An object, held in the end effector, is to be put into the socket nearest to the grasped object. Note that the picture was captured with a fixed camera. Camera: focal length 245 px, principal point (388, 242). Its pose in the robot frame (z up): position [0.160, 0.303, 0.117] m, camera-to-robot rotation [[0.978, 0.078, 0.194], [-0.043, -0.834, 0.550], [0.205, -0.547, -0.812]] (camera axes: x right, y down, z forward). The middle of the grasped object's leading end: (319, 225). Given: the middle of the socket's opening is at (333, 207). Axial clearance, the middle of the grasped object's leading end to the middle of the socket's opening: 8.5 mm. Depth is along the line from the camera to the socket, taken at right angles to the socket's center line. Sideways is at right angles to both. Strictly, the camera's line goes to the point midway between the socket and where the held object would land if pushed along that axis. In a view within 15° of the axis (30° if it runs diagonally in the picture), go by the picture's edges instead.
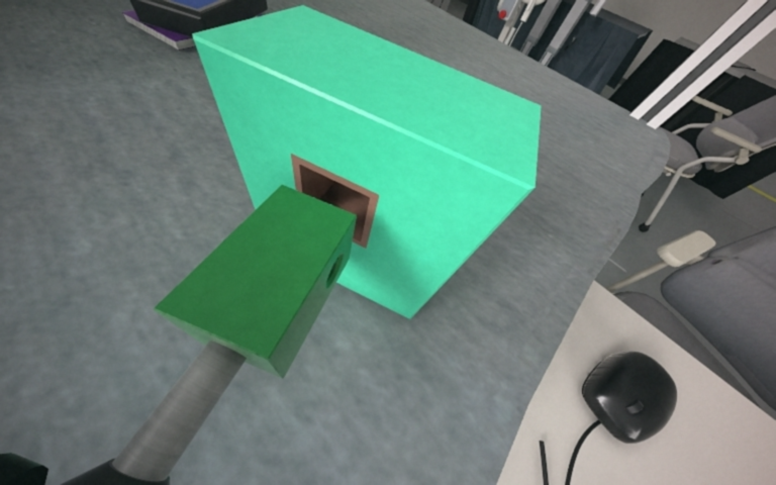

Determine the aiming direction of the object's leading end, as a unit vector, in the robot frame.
[0.37, 0.93, -0.05]
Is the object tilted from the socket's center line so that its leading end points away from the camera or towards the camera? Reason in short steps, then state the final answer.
If it were straight, the object would be seen about 60° from end-on
It's seen about 56° from end-on
Its rear end leans 60 - 56 = 4° towards the camera, so its leading end points away from the camera
Answer: Away
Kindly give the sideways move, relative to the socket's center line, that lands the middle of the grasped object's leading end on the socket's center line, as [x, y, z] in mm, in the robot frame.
[-0.2, 0.1, 0.0]
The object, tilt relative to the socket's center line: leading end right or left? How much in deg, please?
Left, 3°
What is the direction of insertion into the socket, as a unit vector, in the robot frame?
[0.44, 0.90, 0.00]
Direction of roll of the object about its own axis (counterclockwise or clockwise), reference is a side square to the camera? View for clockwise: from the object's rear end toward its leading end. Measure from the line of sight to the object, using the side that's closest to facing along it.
Counterclockwise
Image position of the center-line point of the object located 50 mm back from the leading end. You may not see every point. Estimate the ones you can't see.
(178, 418)
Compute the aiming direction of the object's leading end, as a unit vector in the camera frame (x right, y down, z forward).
[0.32, -0.72, 0.62]
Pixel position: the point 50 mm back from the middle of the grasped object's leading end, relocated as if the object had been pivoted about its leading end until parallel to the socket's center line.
(168, 409)
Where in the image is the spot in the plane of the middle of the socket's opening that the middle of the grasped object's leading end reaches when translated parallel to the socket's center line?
(334, 207)
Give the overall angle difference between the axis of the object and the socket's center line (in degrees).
5°
